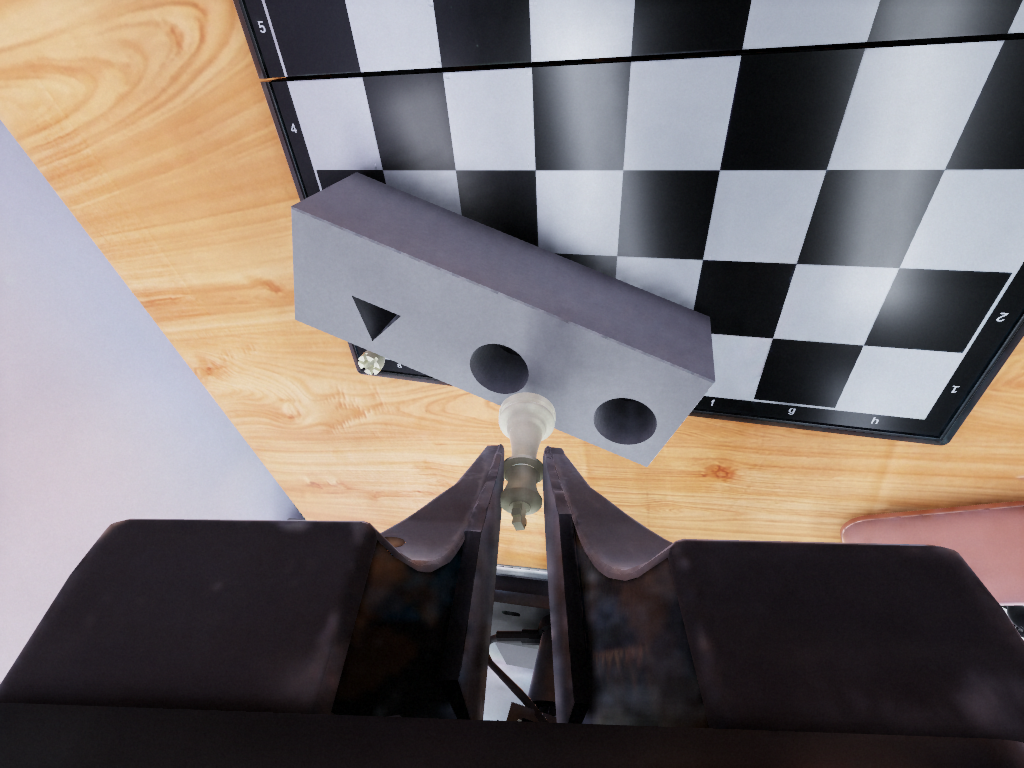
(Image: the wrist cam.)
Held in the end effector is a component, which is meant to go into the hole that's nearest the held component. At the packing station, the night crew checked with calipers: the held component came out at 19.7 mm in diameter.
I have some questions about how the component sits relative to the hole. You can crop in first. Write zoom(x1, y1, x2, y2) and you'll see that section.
zoom(380, 270, 670, 560)
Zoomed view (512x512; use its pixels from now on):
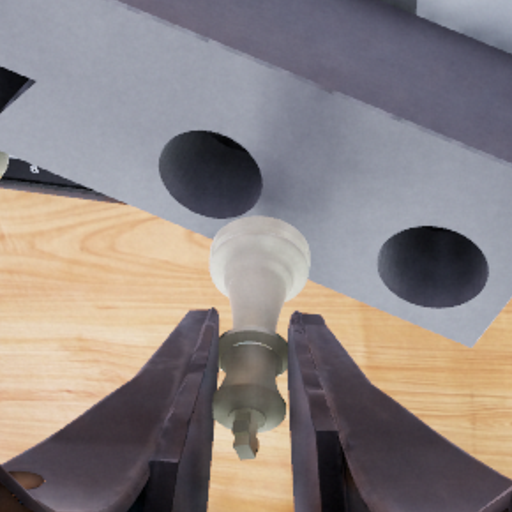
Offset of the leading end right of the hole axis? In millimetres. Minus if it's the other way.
+16
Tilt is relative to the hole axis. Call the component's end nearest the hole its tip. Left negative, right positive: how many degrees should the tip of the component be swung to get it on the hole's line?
11°
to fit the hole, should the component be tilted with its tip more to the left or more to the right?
right
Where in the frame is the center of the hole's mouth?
[209, 176]
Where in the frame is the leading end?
[260, 252]
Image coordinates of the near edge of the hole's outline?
[225, 135]
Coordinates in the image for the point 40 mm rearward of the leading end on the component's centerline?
[246, 421]
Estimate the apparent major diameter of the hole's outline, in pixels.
108 px
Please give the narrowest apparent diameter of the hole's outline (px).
82 px
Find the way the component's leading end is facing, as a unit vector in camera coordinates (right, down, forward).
[0.08, -0.63, 0.77]
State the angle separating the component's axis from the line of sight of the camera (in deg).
43°
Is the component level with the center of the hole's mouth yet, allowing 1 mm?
no
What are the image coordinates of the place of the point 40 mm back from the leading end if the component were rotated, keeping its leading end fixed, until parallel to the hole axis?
[199, 412]
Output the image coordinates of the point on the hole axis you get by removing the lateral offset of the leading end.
[184, 226]
